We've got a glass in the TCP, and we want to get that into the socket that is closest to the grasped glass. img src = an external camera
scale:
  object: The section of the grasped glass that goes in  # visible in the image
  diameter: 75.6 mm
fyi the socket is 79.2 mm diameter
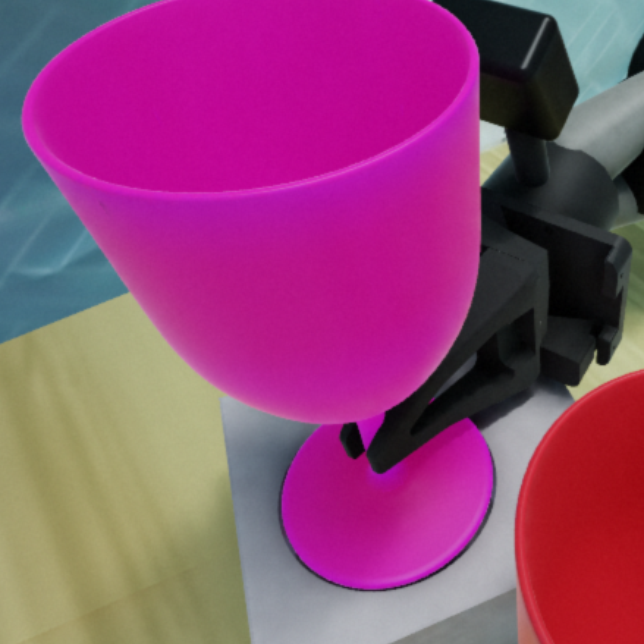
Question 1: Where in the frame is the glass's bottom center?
(389, 482)
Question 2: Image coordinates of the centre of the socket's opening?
(390, 483)
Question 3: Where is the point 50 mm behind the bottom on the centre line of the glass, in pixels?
(367, 406)
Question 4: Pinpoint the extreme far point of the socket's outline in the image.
(375, 400)
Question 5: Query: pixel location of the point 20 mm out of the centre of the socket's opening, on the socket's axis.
(384, 452)
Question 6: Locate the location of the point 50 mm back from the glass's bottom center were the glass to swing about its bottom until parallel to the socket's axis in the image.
(374, 398)
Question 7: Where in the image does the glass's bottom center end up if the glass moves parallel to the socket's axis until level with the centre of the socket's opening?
(390, 486)
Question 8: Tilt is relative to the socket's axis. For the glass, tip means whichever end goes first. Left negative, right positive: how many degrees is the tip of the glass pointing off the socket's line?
2.9°
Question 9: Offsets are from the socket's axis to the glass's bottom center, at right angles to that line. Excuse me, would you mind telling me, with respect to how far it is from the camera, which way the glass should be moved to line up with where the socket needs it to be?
Farther from the camera
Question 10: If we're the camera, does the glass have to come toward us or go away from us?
away from us
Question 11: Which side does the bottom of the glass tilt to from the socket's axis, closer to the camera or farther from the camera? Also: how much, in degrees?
Farther, 3.0°
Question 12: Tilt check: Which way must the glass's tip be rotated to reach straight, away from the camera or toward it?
The tip must be rotated 3.0° toward the camera.
